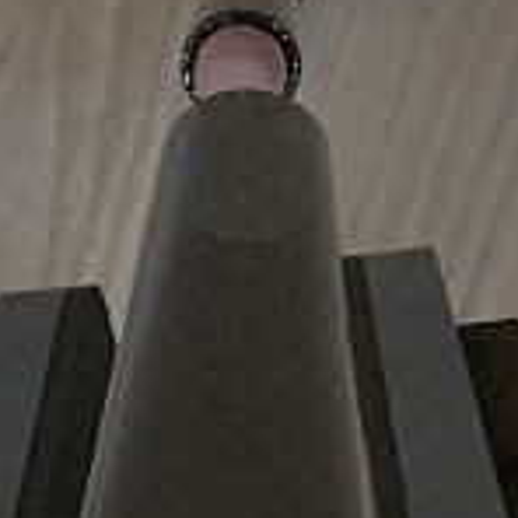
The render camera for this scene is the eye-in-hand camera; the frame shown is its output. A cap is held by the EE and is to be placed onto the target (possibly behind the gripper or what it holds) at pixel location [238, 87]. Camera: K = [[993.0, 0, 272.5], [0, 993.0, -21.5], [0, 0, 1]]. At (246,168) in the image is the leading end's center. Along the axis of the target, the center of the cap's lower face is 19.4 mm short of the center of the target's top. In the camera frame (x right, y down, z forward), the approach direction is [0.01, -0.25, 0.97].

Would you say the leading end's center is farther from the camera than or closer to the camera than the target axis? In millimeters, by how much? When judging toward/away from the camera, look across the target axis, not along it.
farther, 2 mm
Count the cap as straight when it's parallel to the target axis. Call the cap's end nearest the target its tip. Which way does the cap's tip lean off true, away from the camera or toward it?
Toward
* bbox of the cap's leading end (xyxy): [159, 88, 334, 244]
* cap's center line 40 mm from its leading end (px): (231,462)
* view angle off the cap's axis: 29.4°
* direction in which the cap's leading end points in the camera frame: [0.00, -0.32, 0.95]
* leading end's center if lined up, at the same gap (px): (230,152)
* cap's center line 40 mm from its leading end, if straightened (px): (226,427)
